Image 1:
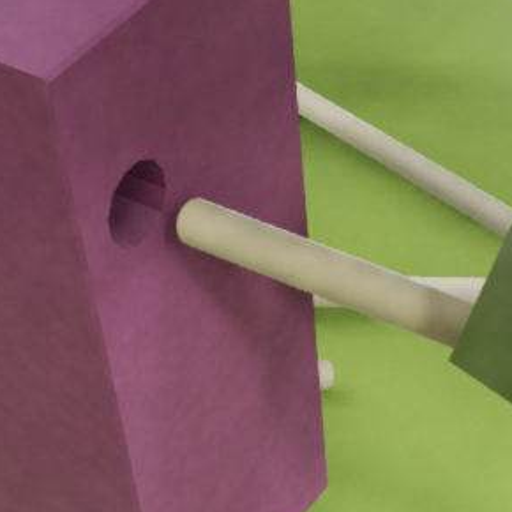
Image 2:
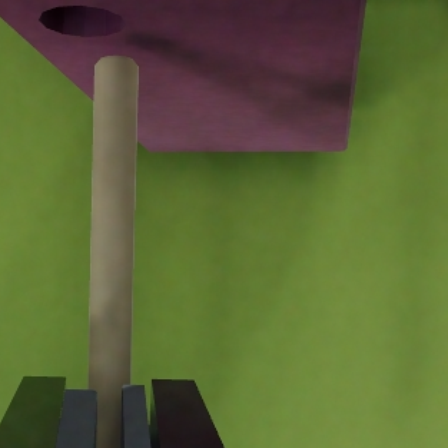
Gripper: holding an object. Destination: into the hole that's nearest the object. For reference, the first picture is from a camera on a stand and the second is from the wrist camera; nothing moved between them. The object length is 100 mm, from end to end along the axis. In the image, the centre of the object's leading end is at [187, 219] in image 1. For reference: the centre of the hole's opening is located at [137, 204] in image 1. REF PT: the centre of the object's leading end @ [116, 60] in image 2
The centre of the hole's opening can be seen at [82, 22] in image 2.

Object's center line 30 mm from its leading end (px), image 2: [109, 375]
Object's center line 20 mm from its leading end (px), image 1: [385, 295]

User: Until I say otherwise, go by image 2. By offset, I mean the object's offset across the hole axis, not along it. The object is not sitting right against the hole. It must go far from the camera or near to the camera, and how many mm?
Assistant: Near to the camera, by 1.5 mm.

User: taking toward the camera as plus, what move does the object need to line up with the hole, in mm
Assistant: +1.5 mm
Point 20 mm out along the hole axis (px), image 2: [73, 238]

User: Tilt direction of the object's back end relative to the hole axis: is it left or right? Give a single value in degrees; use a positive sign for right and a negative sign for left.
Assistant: 1
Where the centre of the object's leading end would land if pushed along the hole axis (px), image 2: [118, 29]
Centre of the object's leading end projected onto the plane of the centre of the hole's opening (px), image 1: [160, 208]

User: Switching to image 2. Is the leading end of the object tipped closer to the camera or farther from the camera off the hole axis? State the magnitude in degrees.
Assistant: 0°

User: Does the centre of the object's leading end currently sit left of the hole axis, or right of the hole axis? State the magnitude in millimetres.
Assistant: Right, 3.4 mm
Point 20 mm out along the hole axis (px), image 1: [334, 282]
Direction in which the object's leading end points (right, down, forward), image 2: [0.02, -1.00, -0.06]
